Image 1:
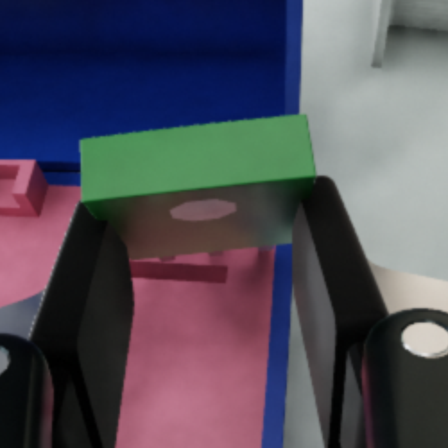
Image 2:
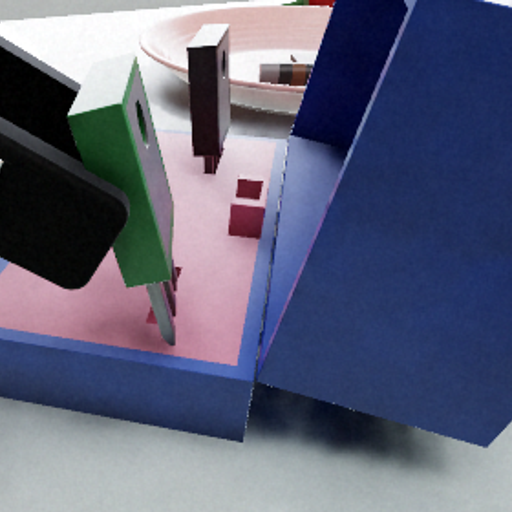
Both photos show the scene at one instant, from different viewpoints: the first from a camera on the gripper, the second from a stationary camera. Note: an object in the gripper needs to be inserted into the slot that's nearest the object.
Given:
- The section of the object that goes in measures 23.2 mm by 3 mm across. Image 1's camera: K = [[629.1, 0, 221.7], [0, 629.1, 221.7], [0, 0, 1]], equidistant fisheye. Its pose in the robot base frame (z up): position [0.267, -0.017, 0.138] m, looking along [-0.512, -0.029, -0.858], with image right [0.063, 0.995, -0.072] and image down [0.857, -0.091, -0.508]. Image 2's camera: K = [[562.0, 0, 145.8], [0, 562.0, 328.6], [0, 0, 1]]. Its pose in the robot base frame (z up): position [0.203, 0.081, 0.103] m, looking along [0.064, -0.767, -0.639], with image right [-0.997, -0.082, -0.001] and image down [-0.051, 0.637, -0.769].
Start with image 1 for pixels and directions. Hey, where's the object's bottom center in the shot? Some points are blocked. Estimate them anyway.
(216, 253)
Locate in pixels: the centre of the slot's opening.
(168, 271)
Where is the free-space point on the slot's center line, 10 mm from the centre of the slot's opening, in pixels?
(161, 249)
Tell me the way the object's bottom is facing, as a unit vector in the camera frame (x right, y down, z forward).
[0.04, 0.28, 0.96]
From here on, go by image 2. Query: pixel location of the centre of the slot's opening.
(164, 293)
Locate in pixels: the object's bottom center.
(173, 316)
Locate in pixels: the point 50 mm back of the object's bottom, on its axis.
(111, 102)
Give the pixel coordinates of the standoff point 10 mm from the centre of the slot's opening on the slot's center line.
(165, 259)
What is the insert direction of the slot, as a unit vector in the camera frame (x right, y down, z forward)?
[0.00, 0.77, 0.64]
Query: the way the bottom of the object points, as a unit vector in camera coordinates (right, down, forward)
[0.25, 0.75, 0.61]
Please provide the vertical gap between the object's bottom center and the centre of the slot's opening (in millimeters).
1.2 mm
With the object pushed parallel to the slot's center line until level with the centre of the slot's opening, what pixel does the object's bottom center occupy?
(173, 320)
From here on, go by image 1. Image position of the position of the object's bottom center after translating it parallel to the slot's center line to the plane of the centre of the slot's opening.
(217, 255)
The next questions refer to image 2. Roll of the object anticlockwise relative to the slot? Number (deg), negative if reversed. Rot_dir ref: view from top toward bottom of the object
10.3
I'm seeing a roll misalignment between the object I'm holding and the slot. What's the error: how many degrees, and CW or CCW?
10.3° CCW
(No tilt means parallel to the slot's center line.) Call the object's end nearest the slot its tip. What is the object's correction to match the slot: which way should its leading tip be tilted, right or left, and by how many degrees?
Left, 14.7 degrees
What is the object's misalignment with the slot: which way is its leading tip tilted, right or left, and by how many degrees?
Right, 14.7 degrees
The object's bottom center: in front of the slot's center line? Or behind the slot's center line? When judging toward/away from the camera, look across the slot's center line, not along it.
In front
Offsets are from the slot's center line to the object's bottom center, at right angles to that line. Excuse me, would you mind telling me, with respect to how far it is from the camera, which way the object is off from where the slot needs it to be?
Too near the camera
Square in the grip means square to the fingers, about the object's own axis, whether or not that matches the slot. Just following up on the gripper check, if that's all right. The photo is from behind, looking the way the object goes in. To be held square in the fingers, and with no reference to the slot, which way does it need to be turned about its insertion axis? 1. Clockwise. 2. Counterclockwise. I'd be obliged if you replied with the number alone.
1
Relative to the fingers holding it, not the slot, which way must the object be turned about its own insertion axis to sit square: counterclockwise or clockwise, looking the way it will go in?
Clockwise
